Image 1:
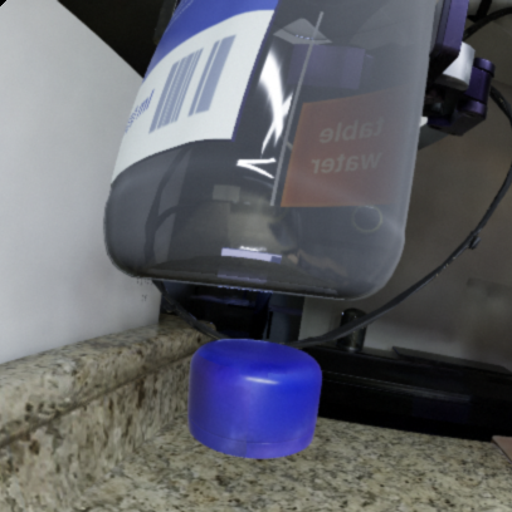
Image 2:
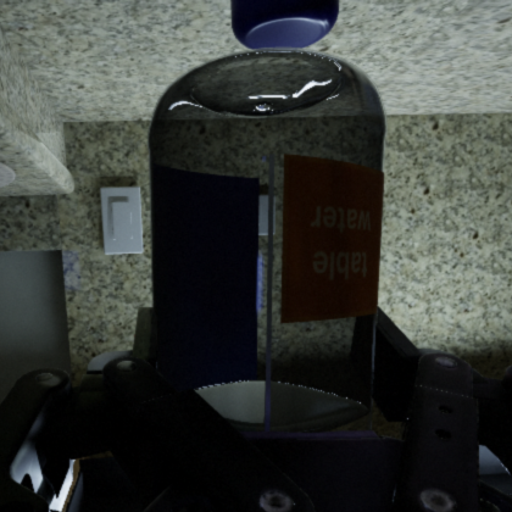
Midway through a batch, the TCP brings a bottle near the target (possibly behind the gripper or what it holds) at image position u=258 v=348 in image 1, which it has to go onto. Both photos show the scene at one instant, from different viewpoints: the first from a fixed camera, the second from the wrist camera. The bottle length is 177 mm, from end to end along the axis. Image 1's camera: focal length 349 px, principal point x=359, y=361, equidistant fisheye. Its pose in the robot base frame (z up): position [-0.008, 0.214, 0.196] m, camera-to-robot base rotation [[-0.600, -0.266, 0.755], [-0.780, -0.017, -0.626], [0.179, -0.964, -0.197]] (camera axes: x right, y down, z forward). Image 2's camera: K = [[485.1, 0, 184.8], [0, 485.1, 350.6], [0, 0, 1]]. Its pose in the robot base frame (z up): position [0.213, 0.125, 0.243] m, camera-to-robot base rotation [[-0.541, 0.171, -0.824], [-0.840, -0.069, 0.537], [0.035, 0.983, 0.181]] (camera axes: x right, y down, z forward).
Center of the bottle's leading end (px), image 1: x=242, y=286
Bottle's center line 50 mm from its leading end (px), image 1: x=281, y=90
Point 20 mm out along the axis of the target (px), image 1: x=272, y=260
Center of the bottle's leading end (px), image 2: x=264, y=85
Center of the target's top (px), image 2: x=284, y=37
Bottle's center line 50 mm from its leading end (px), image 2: x=261, y=257
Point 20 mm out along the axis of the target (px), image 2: x=283, y=110
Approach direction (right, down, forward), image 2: [-0.04, -0.98, -0.18]
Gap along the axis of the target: 13.2 mm
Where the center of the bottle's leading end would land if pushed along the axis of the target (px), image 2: x=263, y=36
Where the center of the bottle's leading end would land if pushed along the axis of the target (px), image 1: x=234, y=344
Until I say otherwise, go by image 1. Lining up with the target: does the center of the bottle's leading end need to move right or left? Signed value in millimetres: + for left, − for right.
-5.7
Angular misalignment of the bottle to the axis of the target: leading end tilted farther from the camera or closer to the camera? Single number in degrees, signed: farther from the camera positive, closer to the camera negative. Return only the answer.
-1
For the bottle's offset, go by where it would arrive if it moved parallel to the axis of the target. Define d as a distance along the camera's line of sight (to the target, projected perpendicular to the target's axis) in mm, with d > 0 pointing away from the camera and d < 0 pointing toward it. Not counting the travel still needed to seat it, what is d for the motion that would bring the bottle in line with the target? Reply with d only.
-2.3
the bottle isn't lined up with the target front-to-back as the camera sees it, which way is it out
back, away from the camera
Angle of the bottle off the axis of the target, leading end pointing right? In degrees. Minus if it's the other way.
1
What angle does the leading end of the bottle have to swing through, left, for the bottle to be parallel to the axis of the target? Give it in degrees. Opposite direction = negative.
1
